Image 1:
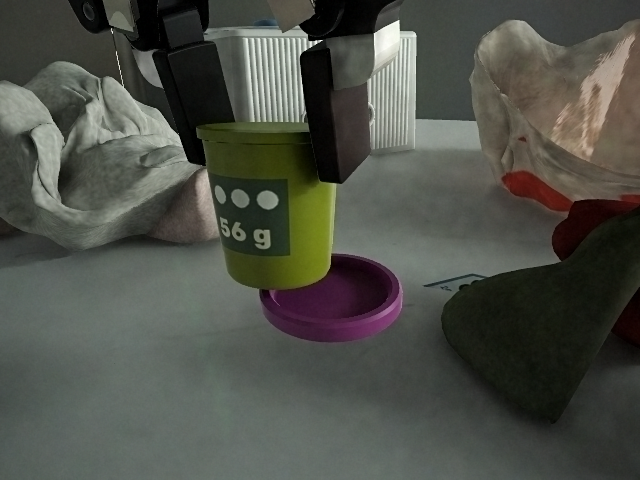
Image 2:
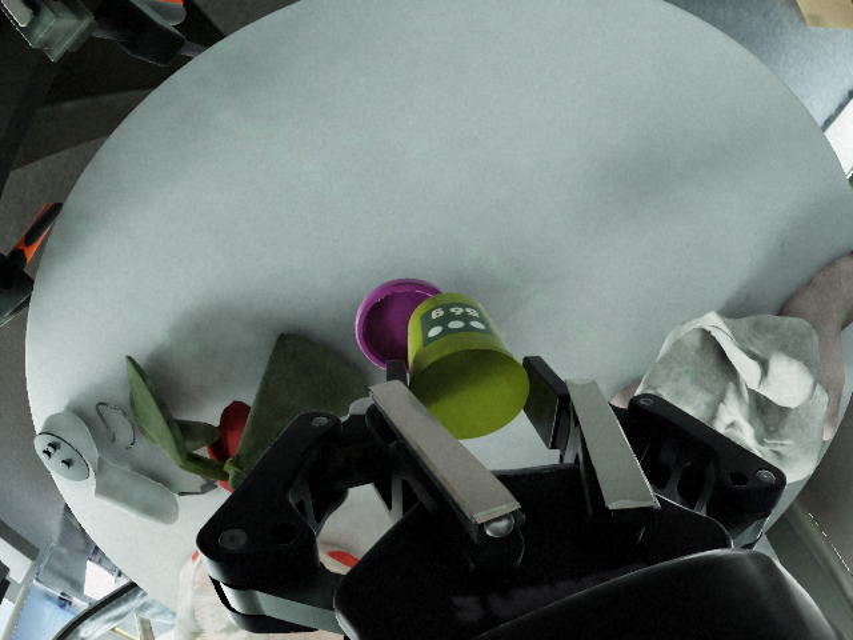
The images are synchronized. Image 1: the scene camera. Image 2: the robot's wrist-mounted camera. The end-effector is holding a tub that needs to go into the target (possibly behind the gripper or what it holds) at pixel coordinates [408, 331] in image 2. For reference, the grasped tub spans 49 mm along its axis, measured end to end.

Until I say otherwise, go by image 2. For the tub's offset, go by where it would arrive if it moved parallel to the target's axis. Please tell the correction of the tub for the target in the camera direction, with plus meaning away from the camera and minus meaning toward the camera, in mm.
+2.0 mm

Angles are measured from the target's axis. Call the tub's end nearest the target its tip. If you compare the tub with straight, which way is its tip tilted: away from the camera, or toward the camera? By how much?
Toward the camera, 5 degrees

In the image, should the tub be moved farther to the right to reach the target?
No

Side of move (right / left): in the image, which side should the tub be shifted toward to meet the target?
Left
